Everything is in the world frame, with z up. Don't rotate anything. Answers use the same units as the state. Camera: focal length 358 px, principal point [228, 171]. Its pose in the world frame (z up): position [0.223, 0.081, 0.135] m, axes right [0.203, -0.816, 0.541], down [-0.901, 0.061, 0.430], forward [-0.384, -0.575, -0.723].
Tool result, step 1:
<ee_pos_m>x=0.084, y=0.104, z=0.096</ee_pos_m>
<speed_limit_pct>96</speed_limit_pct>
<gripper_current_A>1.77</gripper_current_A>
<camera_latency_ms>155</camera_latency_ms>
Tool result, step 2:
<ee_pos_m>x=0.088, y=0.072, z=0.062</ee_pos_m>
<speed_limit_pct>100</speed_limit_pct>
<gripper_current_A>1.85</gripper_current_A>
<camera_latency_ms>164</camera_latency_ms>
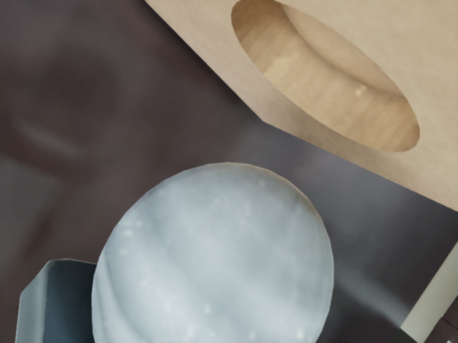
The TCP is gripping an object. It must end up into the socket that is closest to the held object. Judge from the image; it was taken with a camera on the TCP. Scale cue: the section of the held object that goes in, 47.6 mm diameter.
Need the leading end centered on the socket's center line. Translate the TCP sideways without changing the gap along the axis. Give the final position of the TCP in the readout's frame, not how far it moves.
x=0.093, y=0.080, z=0.054

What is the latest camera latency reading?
164 ms
